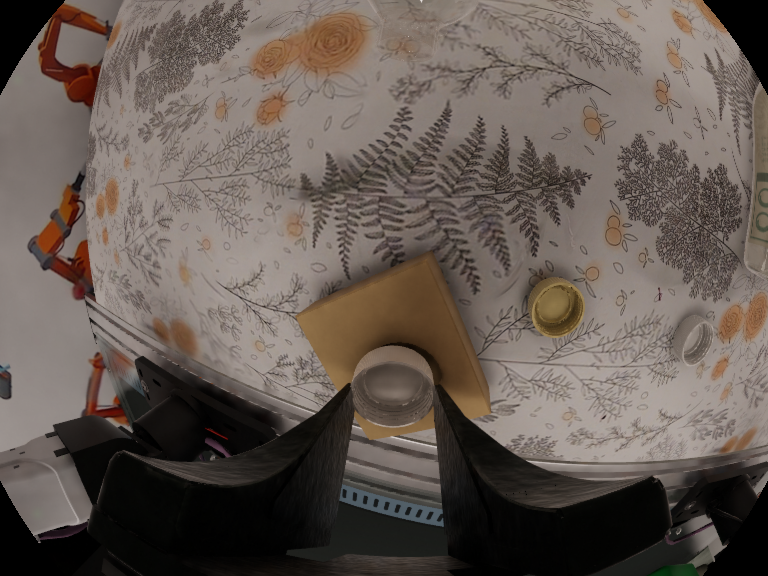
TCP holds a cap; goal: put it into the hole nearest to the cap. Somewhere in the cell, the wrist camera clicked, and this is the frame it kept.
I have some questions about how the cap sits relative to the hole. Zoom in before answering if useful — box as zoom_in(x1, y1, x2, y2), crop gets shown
zoom_in(330, 300, 500, 470)
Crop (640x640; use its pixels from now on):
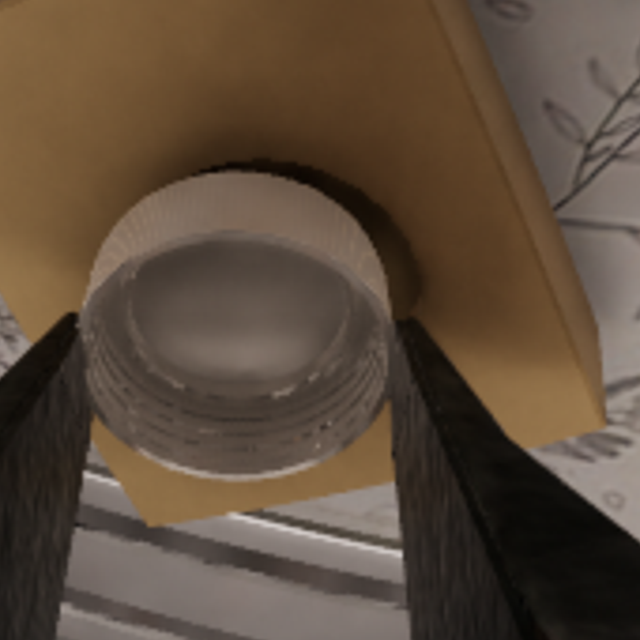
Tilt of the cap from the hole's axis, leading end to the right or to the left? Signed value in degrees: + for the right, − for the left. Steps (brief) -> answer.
Leading end at (238, 292)
10 mm back along its center line: (236, 336)
If it were straight, that would be at (221, 334)
The difference has a component of 14.5 px to the right
At about 7.75 px/mm, that's 14.5 / 7.75 = 1.9 mm
Its tail end leans asin(1.9 / 10) = 11° that way, so its leading end points to the left
Answer: -11
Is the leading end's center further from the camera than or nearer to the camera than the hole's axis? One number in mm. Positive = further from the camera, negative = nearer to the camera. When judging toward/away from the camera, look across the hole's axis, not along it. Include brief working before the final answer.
Leading end at (238, 292), hole at (274, 289)
Gap along the axis ≈ 4.4 mm
Pushed straight in, it lands at (245, 275)
Its miss has a component of 3.4 px nearer to the camera
Scale that way ≈ 5.77 px/mm
Offset = 3.4 / 5.77 = 0.6 mm
Answer: -0.6
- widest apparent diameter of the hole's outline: 293 px
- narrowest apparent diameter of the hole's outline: 237 px
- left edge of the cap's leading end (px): (99, 254)
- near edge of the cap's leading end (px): (281, 172)
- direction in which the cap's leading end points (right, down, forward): [0.06, -0.30, 0.95]
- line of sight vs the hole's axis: 36°
